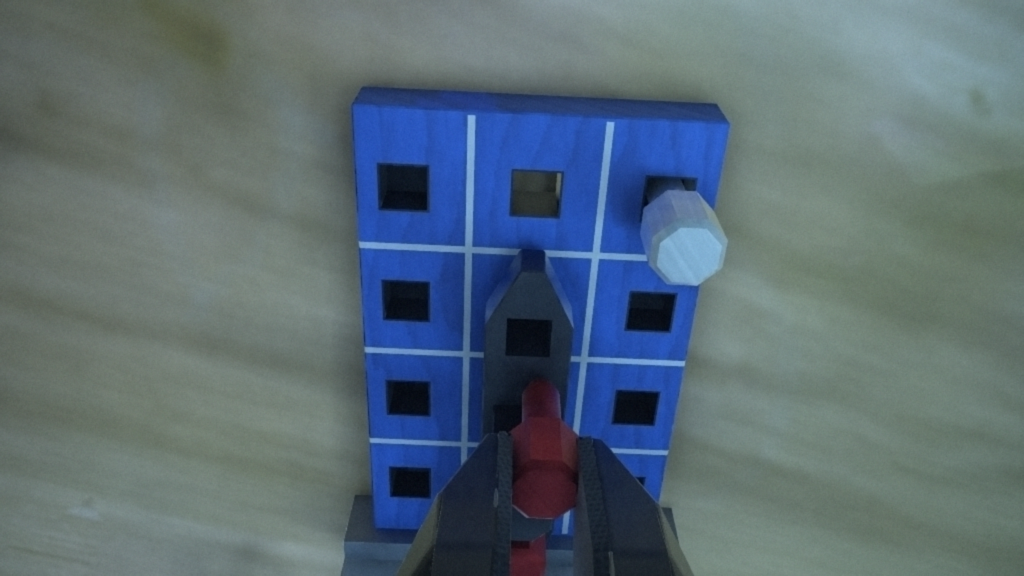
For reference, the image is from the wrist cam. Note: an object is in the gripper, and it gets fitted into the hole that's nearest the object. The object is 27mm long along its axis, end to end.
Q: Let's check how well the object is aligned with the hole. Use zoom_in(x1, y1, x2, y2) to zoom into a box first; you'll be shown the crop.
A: zoom_in(410, 190, 730, 510)
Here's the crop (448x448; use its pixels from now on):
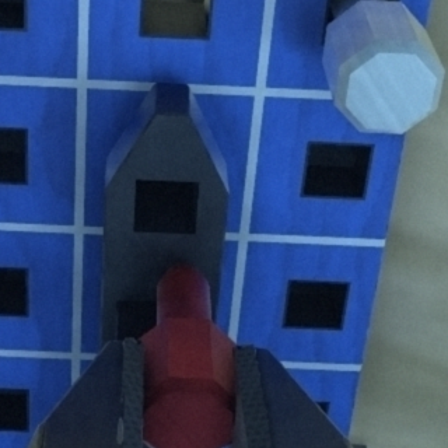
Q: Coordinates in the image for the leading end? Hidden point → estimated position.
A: (182, 276)
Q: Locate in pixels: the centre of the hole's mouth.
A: (166, 207)
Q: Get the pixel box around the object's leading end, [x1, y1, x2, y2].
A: [161, 258, 203, 293]
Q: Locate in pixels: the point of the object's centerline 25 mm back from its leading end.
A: (187, 413)
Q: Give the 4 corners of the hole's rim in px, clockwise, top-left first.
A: (135, 179), (199, 181), (195, 234), (132, 231)
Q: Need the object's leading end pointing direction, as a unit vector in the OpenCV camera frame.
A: [0.01, -0.46, 0.89]
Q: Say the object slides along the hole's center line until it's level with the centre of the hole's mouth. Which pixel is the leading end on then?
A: (182, 268)
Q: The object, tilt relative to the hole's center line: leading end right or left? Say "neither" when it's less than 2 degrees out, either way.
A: neither
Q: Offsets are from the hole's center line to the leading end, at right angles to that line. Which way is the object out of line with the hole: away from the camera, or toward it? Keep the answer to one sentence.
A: It is out of line away from the camera.
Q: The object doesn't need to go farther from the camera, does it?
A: No, it doesn't.
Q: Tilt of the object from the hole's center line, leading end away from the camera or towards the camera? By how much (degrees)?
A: Away, 3 degrees
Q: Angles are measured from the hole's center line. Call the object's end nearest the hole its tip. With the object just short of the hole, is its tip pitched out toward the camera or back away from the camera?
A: Back away from the camera
